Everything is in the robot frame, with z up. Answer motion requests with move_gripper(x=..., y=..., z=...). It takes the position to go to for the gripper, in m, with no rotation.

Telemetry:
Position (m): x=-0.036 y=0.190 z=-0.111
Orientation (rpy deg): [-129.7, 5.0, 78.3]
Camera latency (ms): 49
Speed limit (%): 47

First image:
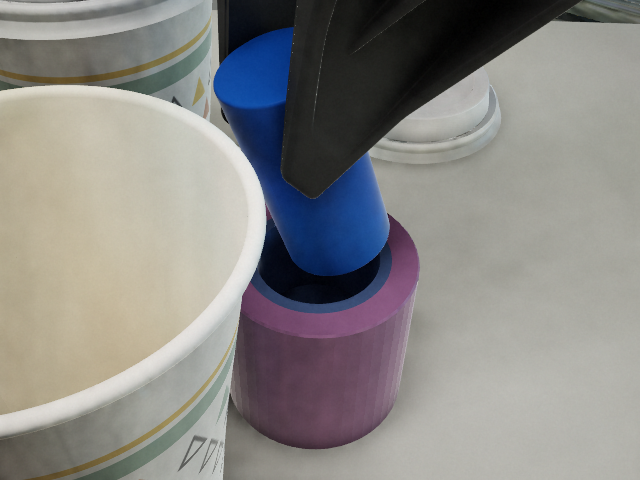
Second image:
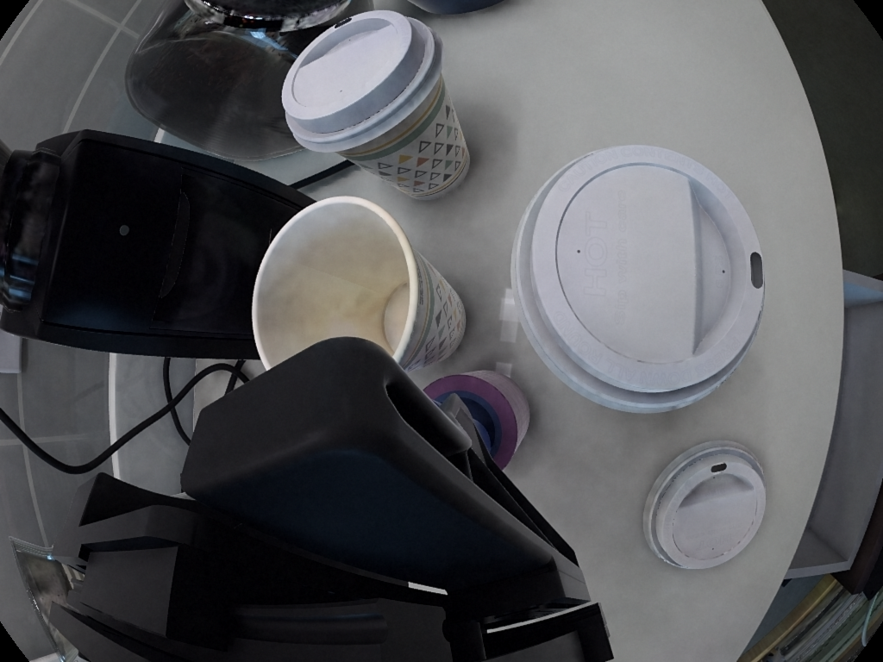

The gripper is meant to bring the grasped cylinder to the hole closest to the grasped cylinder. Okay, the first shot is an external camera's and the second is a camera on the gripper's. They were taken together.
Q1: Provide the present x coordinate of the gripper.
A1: -0.036 m

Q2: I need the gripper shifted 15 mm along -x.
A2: move_gripper(x=-0.051, y=0.190, z=-0.111)

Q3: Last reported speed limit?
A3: 47%
